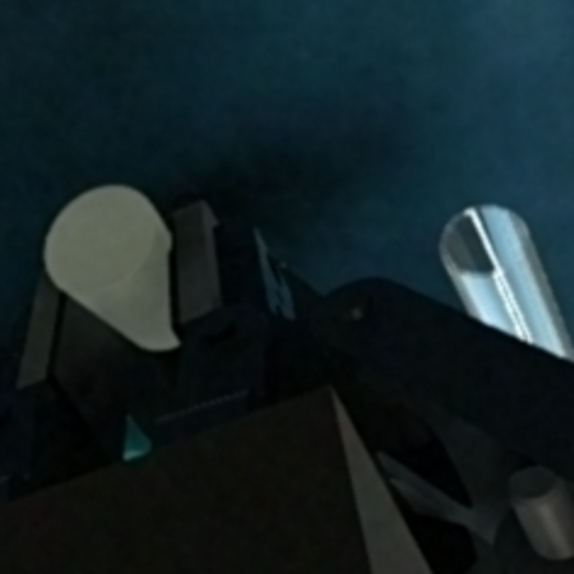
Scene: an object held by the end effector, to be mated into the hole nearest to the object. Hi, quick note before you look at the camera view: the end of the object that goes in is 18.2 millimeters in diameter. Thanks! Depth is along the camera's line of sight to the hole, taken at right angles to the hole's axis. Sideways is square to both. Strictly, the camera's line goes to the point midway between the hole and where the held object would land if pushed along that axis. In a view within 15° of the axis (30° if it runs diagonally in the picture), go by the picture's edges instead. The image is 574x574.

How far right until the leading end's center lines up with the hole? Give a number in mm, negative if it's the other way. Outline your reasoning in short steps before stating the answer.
Leading end at (165, 310), hole at (207, 349)
Gap along the axis ≈ 16.9 mm
Pushed straight in, it lands at (204, 352)
Its miss has a component of 4.5 px left
Scale that way ≈ 5.33 px/mm
Offset = 4.5 / 5.33 = 0.8 mm
Answer: +0.8
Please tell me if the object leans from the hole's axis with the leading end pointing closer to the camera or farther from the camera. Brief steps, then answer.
If it were straight, the object would be seen about 39° from end-on
It's seen about 35° from end-on
Its rear end leans 39 - 35 = 4° closer to the camera, so its leading end points farther from the camera
Answer: farther
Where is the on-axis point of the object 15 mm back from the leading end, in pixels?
(130, 272)
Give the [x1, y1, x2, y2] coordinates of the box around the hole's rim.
[156, 299, 261, 401]
